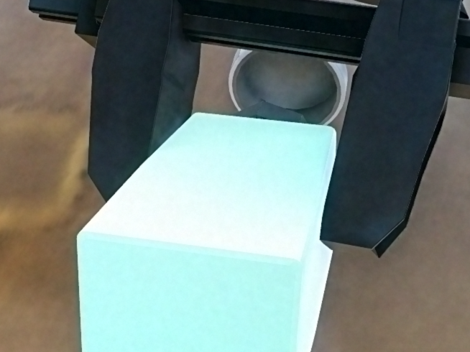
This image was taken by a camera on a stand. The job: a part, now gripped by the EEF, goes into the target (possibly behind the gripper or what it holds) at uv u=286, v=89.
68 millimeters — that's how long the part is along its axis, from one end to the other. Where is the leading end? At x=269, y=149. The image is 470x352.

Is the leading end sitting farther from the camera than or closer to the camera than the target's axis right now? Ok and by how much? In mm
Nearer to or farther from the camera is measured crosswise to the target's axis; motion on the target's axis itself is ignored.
Closer, 3.8 mm
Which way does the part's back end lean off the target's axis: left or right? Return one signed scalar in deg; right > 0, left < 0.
-6.5
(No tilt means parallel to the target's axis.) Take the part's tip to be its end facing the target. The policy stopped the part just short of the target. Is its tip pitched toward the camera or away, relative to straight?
Its tip is pitched away from the camera.
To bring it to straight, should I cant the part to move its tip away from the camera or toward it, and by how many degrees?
Tip toward the camera, 10.3°
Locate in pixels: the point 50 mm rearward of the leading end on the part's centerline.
x=207, y=274
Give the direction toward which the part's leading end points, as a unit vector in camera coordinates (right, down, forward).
[0.26, -0.38, 0.89]
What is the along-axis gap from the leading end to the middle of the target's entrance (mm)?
28.1 mm
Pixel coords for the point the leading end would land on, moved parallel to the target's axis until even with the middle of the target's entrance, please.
x=286, y=75
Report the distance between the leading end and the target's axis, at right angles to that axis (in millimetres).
3.9 mm
